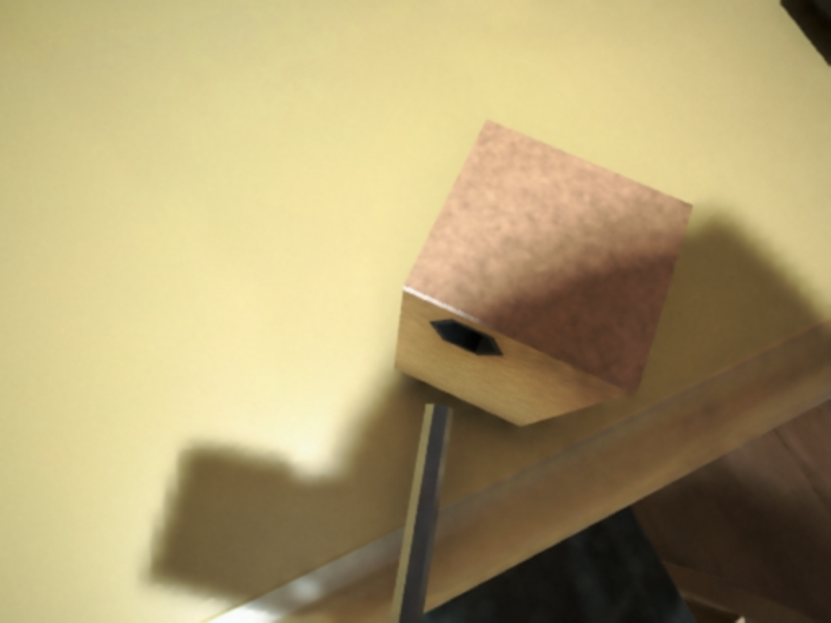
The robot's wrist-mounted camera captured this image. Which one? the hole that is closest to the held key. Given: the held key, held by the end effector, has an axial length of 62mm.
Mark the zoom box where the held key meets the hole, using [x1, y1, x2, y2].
[240, 183, 680, 623]
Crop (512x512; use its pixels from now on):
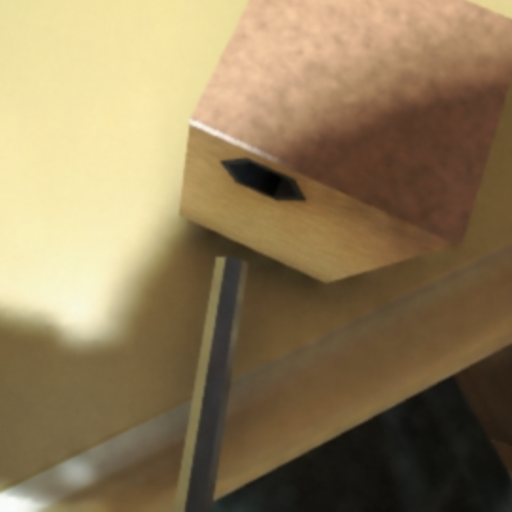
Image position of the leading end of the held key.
x=232, y=260
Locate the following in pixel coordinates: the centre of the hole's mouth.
x=262, y=180
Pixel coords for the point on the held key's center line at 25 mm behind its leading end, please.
x=198, y=467
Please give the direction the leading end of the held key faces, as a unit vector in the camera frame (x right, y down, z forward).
[0.18, -0.92, 0.34]
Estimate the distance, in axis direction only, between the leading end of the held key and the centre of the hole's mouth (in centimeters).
1.1 cm
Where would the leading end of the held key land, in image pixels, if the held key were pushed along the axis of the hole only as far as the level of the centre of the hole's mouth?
x=262, y=190
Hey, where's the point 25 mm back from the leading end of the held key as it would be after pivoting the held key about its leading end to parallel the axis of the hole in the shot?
x=150, y=450
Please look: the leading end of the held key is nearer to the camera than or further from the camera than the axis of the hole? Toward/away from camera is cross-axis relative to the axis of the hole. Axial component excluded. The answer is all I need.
further
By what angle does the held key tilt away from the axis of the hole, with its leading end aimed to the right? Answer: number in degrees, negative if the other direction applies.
-14
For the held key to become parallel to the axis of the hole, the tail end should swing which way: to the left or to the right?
left
